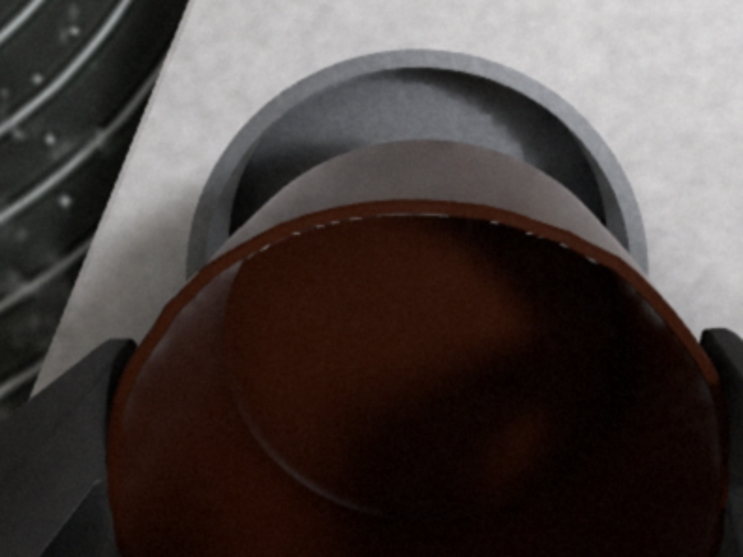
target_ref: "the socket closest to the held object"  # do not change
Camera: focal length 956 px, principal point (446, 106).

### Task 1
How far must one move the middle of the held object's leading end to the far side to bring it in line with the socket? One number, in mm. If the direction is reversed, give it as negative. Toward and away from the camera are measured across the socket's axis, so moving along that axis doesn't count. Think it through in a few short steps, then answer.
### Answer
Leading end at (425, 335), socket at (418, 280)
Gap along the axis ≈ 10.8 mm
Pushed straight in, it lands at (425, 308)
Its miss has a component of 28.4 px to the far side
Scale that way ≈ 6.72 px/mm
Offset = 28.4 / 6.72 = 4.2 mm
So: -4.2
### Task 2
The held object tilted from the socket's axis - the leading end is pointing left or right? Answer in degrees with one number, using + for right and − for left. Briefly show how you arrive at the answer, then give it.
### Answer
Leading end at (425, 335)
30 mm back along its center line: (420, 482)
If it were straight, that would be at (427, 440)
The difference has a component of 6.9 px left
At about 9.77 px/mm, that's 6.9 / 9.77 = 0.7 mm
Its tail end leans asin(0.7 / 30) = 1° that way, so its leading end points right
So: +1
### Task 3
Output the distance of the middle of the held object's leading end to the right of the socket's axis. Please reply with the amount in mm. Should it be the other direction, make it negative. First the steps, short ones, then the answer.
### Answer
Leading end at (425, 335), socket at (418, 280)
Gap along the axis ≈ 10.8 mm
Pushed straight in, it lands at (425, 308)
Its miss has a component of 6.4 px right
Scale that way ≈ 6.94 px/mm
Offset = 6.4 / 6.94 = 0.9 mm
So: +0.9
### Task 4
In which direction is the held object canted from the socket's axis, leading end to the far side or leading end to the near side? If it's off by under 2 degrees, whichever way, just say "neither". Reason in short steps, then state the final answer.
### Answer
If it were straight, the held object would be seen about 20° from end-on
It's seen about 29° from end-on
Its tail end leans 29 - 20 = 9° to the far side, so its leading end points to the near side
So: near side
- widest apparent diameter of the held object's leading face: 418 px
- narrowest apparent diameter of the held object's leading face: 374 px
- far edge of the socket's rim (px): (419, 482)
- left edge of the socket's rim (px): (203, 282)
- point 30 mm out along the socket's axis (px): (418, 360)
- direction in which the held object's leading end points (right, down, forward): [0.00, -0.27, 0.96]
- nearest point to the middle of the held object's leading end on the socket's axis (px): (418, 304)
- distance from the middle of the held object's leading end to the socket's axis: 4.3 mm
